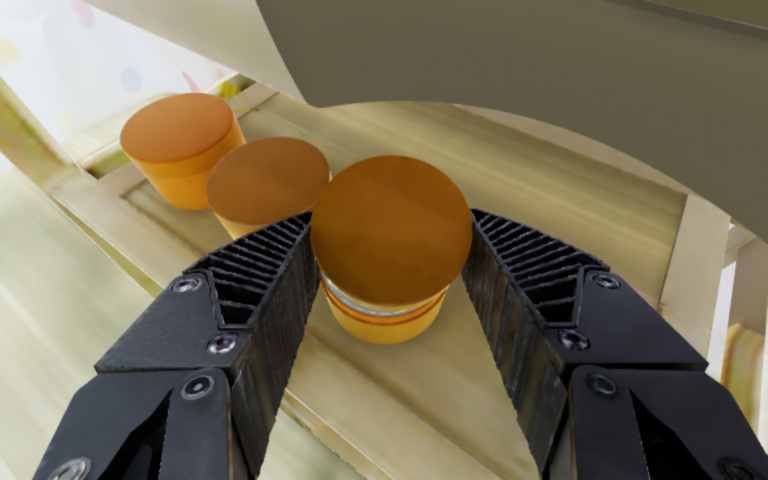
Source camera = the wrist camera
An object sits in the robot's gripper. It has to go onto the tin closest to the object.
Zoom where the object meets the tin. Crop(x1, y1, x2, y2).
crop(320, 130, 550, 360)
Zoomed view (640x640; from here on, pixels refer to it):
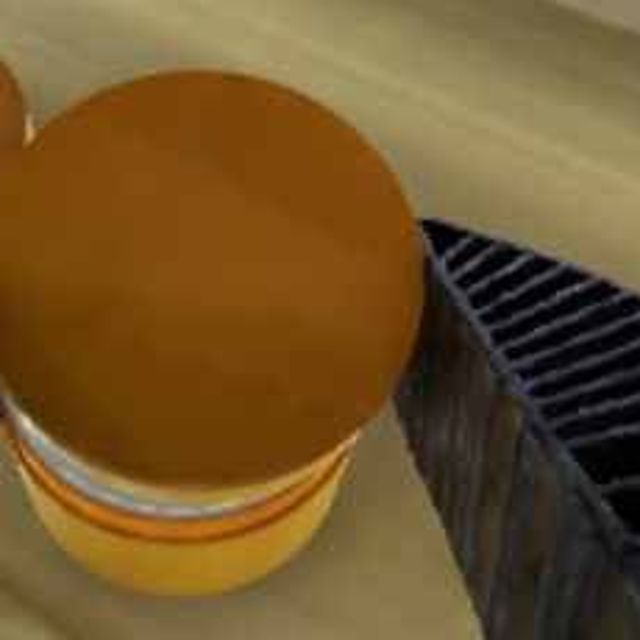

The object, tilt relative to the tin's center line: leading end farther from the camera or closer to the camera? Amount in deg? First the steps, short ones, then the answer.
Leading end at (197, 295)
10 mm back along its center line: (197, 266)
If it were straight, that would be at (198, 247)
The difference has a component of 17.5 px closer to the camera
At about 6.89 px/mm, that's 17.5 / 6.89 = 2.5 mm
Its top leans asin(2.5 / 10) = 14° that way, so its leading end points farther from the camera
=> 14 degrees farther

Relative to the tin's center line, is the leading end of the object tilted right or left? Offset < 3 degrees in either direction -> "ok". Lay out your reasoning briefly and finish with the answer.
Leading end at (197, 295)
10 mm back along its center line: (197, 266)
If it were straight, that would be at (198, 247)
The difference has a component of 0.8 px left
At about 8.62 px/mm, that's 0.8 / 8.62 = 0.1 mm
Its top leans asin(0.1 / 10) = 1° that way, so its leading end points right
=> ok
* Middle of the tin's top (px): (181, 342)
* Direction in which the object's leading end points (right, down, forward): [0.02, 0.33, 0.94]
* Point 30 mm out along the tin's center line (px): (179, 197)
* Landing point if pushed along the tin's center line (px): (196, 342)
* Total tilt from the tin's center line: 15 degrees
